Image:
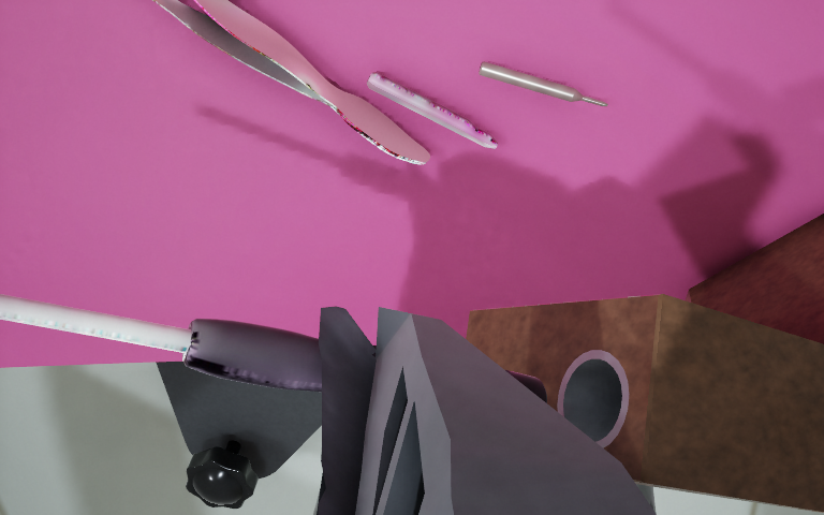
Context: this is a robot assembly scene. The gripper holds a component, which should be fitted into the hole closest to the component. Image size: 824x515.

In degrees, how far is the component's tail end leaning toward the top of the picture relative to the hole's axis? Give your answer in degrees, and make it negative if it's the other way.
-1
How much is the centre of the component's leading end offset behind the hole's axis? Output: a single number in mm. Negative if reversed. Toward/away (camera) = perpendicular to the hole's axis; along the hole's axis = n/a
0
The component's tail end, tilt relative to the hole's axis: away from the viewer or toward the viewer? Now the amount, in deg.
away, 6°
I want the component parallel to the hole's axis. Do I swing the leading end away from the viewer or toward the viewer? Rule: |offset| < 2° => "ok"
away
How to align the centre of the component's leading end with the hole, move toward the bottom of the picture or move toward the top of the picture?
up
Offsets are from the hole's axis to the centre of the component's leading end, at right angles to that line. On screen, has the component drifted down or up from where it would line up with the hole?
Down
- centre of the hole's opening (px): (591, 400)
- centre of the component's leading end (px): (534, 403)
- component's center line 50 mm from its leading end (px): (163, 336)
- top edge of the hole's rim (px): (599, 358)
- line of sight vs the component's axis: 56°
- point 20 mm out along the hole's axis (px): (478, 375)
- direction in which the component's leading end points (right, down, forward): [0.89, 0.22, 0.41]
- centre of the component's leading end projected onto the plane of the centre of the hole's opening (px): (590, 415)
